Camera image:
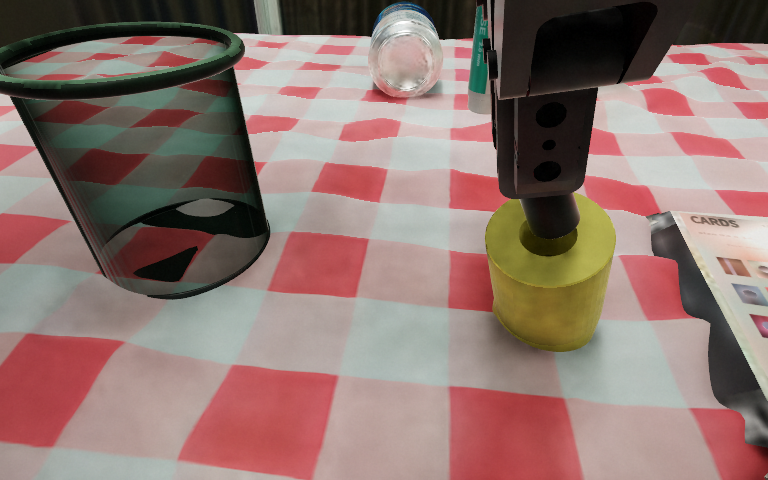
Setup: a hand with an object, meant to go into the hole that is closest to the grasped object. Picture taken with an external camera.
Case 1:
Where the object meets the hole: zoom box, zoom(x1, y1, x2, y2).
zoom(480, 160, 610, 290)
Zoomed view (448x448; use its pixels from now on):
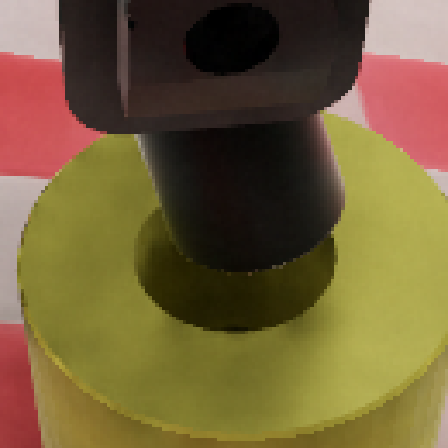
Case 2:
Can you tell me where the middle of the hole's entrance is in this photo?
x=232, y=253
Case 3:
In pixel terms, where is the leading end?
x=255, y=209
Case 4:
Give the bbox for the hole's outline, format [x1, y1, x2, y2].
[133, 180, 336, 332]
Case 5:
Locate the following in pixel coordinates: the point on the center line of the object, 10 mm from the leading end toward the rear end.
x=231, y=137
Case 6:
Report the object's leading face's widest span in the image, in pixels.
181
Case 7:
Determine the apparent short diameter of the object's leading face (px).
122
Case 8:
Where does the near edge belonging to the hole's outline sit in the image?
x=230, y=332
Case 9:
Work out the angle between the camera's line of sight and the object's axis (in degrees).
44
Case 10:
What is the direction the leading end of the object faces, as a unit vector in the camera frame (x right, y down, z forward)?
[0.45, 0.64, 0.63]
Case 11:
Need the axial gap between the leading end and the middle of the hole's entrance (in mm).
7
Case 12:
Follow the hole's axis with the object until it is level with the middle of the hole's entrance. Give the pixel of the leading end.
x=253, y=255
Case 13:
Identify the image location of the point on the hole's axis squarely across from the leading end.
x=233, y=208
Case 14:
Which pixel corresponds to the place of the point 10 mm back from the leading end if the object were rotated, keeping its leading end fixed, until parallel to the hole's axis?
x=257, y=140
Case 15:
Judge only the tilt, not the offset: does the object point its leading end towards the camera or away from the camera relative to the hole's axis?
towards
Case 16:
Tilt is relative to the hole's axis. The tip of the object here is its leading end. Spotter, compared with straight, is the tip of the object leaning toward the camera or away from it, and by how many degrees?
Toward the camera, 4°
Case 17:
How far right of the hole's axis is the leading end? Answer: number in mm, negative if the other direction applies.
+2
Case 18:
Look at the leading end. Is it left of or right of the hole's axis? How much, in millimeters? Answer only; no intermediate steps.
2 mm right
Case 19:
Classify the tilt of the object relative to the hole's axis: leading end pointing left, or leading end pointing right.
right
